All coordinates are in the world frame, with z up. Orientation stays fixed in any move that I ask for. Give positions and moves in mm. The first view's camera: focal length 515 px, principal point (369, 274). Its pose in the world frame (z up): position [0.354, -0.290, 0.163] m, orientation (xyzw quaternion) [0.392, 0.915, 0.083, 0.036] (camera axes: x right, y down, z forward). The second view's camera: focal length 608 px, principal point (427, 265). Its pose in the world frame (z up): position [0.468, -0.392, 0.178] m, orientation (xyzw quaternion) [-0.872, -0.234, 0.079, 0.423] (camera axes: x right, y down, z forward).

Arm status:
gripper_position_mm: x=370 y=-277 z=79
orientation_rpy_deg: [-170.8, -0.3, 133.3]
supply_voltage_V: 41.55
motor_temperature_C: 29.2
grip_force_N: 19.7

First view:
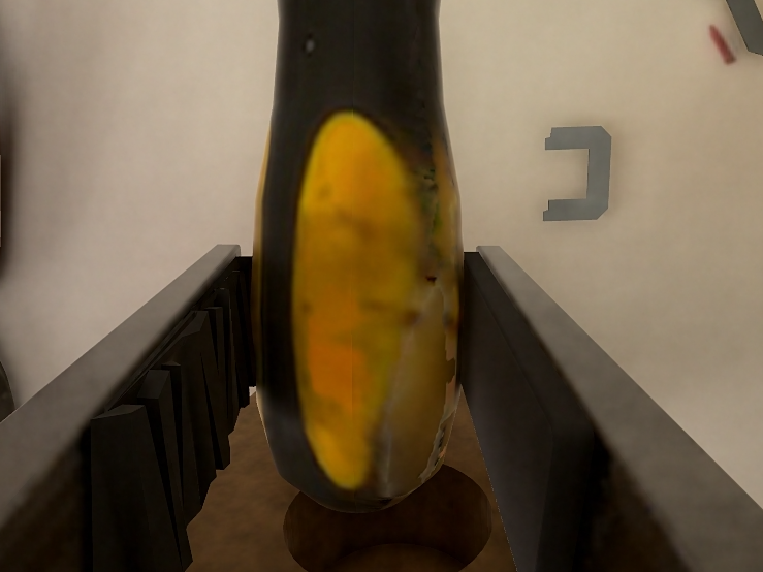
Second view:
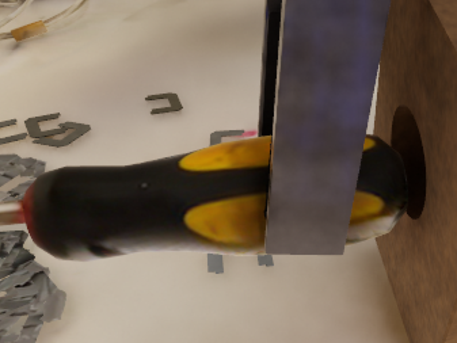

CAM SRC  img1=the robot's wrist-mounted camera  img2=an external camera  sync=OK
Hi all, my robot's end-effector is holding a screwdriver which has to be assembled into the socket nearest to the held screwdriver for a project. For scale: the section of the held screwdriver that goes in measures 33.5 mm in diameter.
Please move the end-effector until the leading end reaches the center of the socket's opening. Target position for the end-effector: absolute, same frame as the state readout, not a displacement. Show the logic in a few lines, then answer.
Now at x=370 y=-277 z=79
Move by x=-2 y=5 z=4
x: 370 - 2 = 368
y: -277 + 5 = -272
z: 79 + 4 = 83
Final answer: x=368 y=-272 z=83
